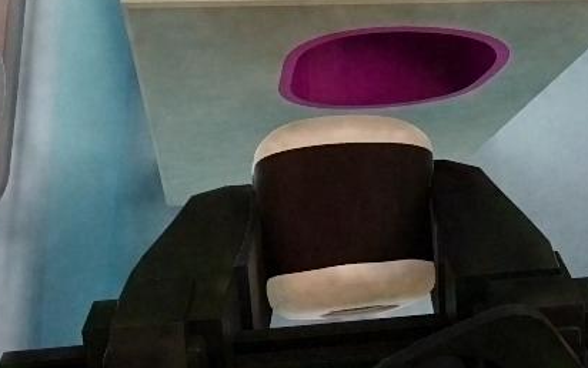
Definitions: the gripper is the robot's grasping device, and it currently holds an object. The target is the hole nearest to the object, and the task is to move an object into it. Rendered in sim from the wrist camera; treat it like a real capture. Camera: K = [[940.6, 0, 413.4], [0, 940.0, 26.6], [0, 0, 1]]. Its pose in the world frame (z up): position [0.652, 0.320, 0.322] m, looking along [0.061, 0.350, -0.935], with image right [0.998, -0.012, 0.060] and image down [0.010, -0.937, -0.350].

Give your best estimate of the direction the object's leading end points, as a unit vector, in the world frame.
[-0.10, 1.00, 0.00]
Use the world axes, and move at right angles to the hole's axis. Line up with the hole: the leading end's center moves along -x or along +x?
+x
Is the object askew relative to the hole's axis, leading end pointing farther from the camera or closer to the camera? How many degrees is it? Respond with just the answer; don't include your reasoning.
0 degrees
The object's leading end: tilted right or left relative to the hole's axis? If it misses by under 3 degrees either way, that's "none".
none
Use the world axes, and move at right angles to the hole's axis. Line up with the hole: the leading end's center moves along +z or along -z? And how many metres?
+z, 0.0096 m
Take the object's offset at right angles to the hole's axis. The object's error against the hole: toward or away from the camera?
Away
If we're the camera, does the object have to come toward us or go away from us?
toward us
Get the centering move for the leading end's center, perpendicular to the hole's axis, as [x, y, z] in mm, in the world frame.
[10.8, 1.0, 9.6]
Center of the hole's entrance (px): (389, 71)
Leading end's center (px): (335, 132)
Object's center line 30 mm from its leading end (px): (348, 291)
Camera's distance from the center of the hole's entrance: 17.7 cm
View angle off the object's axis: 76 degrees
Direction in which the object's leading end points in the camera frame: [-0.11, -0.93, 0.34]
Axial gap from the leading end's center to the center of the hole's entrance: 0.0083 m
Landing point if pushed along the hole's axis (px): (332, 91)
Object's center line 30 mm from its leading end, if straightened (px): (347, 291)
